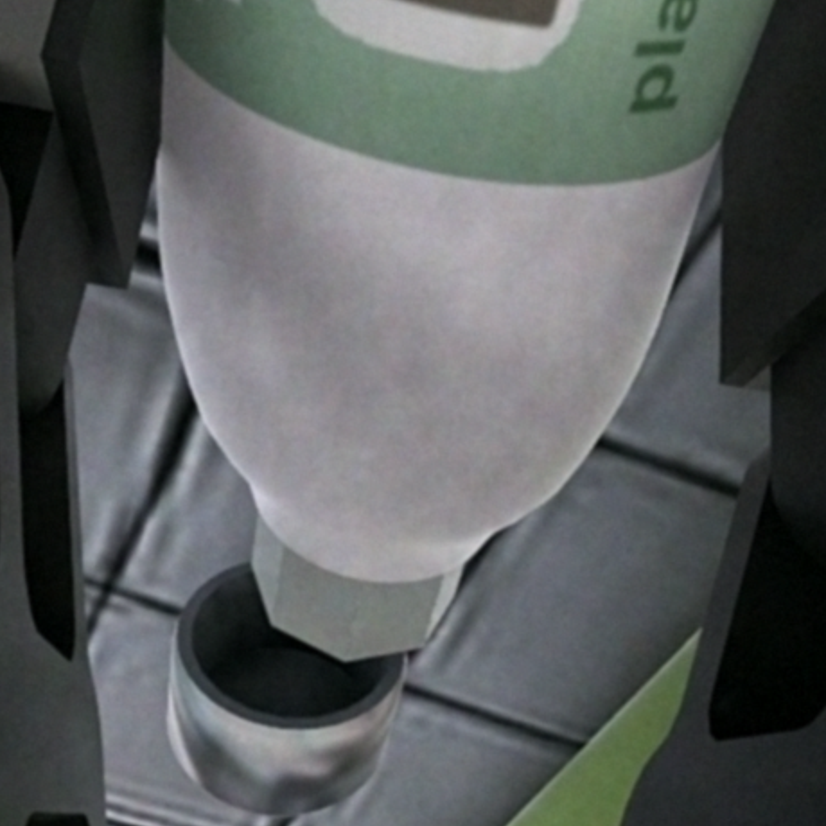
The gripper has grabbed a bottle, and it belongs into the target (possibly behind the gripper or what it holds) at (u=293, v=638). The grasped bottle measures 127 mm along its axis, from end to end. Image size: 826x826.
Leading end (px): (353, 580)
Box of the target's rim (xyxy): [190, 568, 391, 718]
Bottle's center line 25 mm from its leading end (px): (392, 381)
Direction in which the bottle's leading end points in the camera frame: [-0.17, 0.74, 0.65]
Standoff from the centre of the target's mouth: 12.7 mm
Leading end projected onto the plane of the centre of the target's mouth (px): (338, 666)
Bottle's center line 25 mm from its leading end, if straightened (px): (391, 370)
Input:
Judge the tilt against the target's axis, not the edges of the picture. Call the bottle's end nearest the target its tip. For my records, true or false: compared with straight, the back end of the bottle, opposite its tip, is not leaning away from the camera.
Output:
True
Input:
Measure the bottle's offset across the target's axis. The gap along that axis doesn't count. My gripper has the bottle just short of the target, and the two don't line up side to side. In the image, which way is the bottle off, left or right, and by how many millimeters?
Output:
Right, 5.2 mm
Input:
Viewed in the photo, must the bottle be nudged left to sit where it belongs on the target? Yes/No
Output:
Yes
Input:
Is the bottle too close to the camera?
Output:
Yes.
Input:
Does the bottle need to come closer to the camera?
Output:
No.
